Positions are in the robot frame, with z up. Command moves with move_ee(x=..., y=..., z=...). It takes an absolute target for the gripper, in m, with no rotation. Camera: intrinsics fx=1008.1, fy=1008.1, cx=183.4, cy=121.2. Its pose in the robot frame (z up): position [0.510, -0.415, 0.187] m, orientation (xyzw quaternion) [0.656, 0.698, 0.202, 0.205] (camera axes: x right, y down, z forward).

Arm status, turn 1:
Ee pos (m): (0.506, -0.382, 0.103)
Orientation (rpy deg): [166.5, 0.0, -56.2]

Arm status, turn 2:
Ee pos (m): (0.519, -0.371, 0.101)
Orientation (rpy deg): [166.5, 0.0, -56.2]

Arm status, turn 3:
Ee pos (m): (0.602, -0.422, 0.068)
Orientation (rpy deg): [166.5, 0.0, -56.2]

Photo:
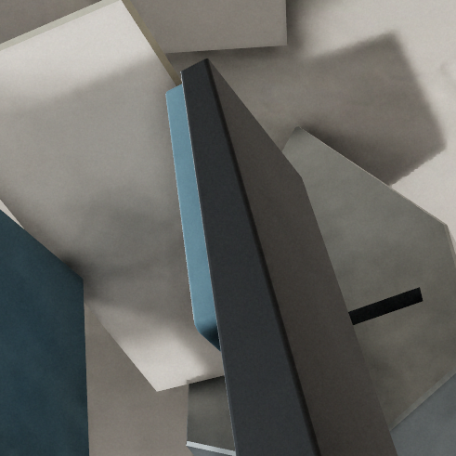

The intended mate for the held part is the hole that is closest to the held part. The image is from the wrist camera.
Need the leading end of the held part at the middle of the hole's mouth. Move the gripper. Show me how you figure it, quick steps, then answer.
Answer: Now at (0.602, -0.422, 0.068)
Move by (-0.006, 0.012, -0.003)
x: 0.602 - 0.006 = 0.596
y: -0.422 + 0.012 = -0.410
z: 0.068 - 0.003 = 0.065
=> move_ee(x=0.596, y=-0.410, z=0.065)
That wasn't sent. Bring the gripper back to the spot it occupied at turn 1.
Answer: move_ee(x=0.506, y=-0.382, z=0.103)
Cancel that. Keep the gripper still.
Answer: move_ee(x=0.602, y=-0.422, z=0.068)
